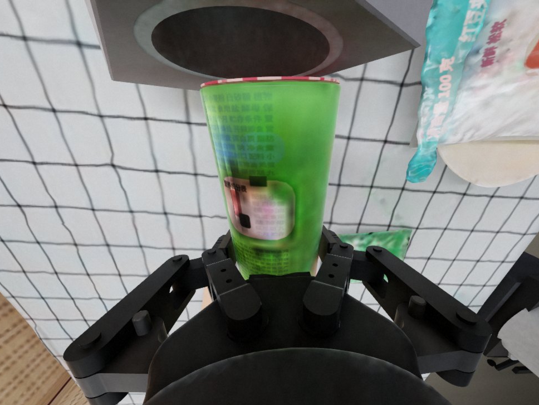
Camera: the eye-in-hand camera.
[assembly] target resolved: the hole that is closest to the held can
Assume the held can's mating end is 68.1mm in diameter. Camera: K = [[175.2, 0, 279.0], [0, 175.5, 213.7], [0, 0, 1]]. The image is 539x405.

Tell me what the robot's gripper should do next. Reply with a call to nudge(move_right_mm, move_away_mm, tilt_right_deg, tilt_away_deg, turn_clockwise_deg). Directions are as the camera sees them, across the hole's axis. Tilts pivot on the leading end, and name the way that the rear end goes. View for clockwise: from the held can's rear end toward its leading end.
nudge(-10.4, -9.0, -1, -7, 0)
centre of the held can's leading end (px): [271, 85]
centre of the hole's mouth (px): [247, 58]
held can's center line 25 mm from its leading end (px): [273, 139]
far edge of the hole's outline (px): [251, 80]
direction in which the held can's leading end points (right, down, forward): [-0.03, -0.85, -0.53]
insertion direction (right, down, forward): [-0.01, -0.91, -0.42]
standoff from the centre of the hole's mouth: 7.6 mm
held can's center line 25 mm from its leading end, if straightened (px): [272, 139]
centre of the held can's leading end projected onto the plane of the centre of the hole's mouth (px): [270, 65]
